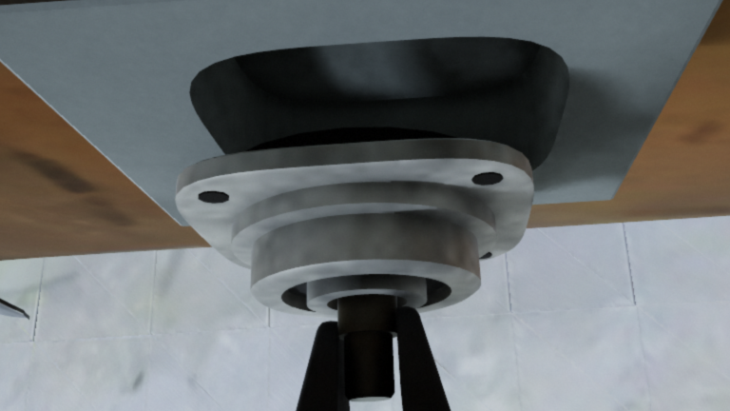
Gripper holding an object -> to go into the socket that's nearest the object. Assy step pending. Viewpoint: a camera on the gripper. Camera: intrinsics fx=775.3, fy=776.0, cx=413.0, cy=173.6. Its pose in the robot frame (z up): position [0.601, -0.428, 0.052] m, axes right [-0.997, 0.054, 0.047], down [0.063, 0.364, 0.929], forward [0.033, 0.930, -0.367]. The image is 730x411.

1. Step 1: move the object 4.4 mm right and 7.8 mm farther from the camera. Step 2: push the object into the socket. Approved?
No. That move goes the wrong way. Shift the object 4.4 mm right and 7.8 mm closer to the camera. Then push it straight in.
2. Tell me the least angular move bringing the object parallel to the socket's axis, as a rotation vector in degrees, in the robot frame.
[-1, 0, 0]
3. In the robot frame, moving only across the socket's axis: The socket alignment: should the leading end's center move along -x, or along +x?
-x
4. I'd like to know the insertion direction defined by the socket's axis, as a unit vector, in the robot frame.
[0.00, 0.00, -1.00]
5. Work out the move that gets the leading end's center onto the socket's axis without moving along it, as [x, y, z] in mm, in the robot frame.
[-5.1, -7.4, 0.0]
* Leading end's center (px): x=364, y=190
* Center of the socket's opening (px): x=387, y=132
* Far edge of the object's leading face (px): x=367, y=235
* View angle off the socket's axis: 65 deg
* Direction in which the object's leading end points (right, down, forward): [-0.05, -0.93, 0.38]
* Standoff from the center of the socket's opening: 7.5 mm
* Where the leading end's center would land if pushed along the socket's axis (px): x=363, y=151
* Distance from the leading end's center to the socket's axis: 9.0 mm
